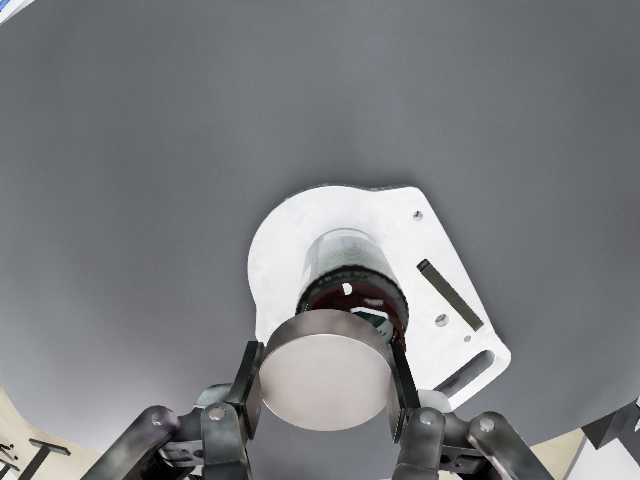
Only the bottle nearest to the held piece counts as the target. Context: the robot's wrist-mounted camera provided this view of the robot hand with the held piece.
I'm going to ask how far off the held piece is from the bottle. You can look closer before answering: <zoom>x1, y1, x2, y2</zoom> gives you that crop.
<zoom>190, 180, 490, 480</zoom>
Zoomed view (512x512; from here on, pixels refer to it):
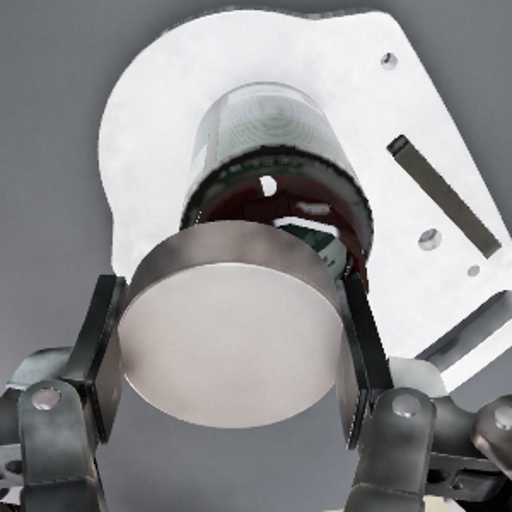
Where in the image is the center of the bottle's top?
(284, 292)
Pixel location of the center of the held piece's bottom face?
(232, 310)
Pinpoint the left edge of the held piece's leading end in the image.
(129, 313)
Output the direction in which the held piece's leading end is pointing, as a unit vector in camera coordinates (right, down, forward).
[0.03, -0.29, 0.96]
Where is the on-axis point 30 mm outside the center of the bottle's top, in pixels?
(294, 367)
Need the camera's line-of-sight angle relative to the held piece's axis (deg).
39
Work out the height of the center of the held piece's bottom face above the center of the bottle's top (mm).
10
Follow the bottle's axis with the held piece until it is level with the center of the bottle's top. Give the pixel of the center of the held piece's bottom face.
(232, 287)
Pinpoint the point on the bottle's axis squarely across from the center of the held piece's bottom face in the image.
(287, 315)
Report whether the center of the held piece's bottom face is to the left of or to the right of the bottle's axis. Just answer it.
left
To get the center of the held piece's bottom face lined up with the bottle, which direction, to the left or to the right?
right
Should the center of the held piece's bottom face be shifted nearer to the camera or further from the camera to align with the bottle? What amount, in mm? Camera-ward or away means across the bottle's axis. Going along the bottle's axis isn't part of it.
3 mm further
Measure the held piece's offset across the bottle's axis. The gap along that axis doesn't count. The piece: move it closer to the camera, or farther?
Farther
